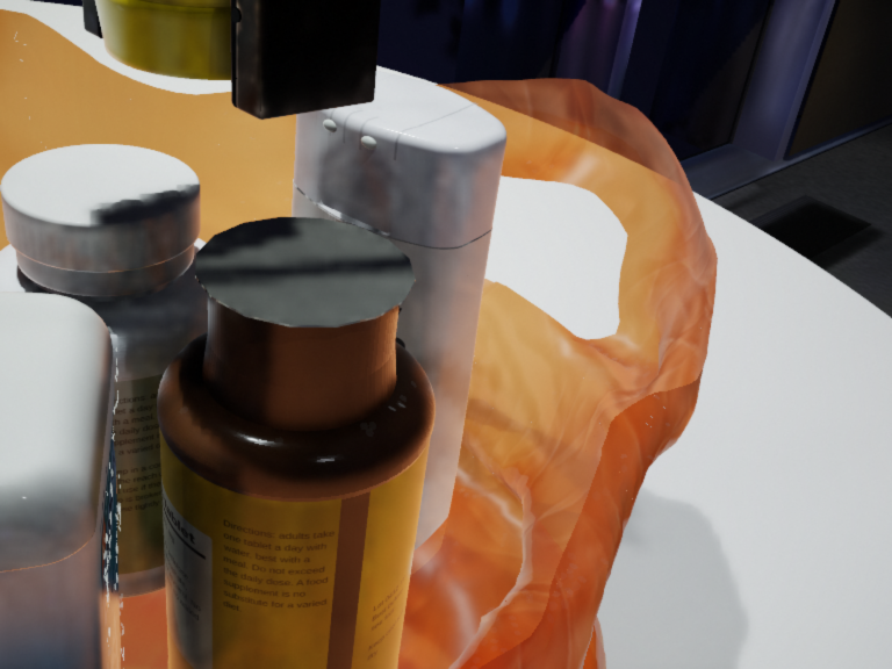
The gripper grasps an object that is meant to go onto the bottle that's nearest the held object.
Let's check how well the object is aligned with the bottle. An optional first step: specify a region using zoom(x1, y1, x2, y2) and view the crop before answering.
zoom(0, 0, 540, 540)
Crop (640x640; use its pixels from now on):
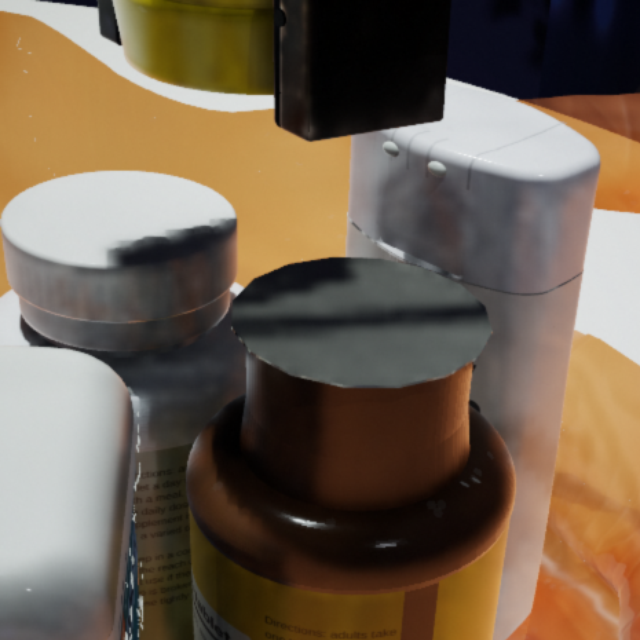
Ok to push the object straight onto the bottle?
Not yet. Tilt the object's rear end 5° to the right, pivoting on its leading end. Move the object 13 mm to the right and 14 mm nearer to the camera. Then push it straight on.
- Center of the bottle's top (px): (362, 315)
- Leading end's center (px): (276, 44)
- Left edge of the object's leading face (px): (125, 45)
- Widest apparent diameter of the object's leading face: 299 px
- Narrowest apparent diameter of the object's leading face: 91 px
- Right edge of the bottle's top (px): (491, 321)
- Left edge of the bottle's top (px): (229, 310)
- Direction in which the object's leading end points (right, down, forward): [-0.03, 0.83, 0.55]
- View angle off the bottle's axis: 60°
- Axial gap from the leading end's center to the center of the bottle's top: 33 mm
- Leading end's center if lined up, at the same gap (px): (375, 88)
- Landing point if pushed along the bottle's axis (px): (275, 264)
